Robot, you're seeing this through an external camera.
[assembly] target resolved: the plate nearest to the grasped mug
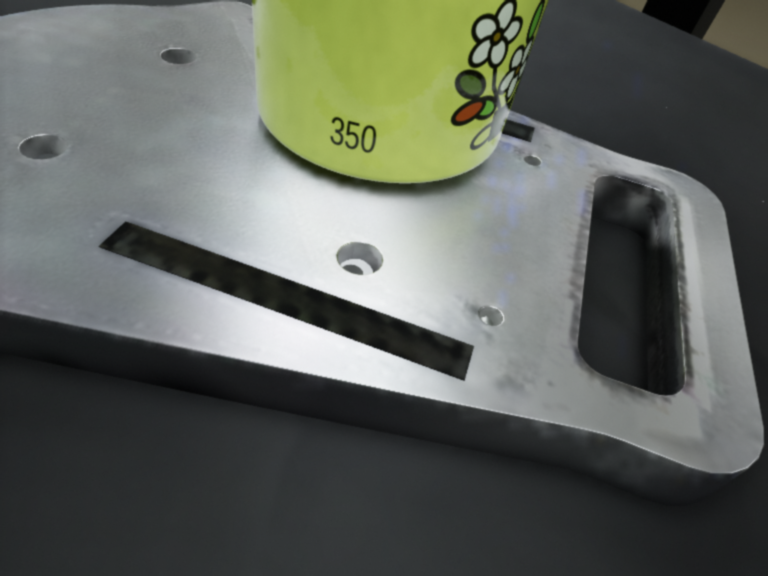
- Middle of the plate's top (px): (302, 156)
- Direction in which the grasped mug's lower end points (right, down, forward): [-0.14, 0.67, 0.73]
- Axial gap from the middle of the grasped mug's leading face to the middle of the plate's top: 5.8 mm
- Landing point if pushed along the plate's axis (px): (378, 129)
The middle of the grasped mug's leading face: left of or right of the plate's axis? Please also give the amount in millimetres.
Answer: Right, 24.5 mm
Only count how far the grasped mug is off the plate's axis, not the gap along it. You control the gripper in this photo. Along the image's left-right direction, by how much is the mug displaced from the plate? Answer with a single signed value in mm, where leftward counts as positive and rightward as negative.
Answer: -24.5 mm
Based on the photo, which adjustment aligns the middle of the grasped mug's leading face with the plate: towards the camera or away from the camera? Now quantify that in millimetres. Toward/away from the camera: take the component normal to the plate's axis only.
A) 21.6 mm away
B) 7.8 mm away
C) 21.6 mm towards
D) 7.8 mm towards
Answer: C
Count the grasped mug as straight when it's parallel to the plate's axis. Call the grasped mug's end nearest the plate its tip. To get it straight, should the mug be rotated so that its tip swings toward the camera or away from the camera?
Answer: Away from the camera
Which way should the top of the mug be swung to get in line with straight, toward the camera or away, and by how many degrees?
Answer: Toward the camera, 2°
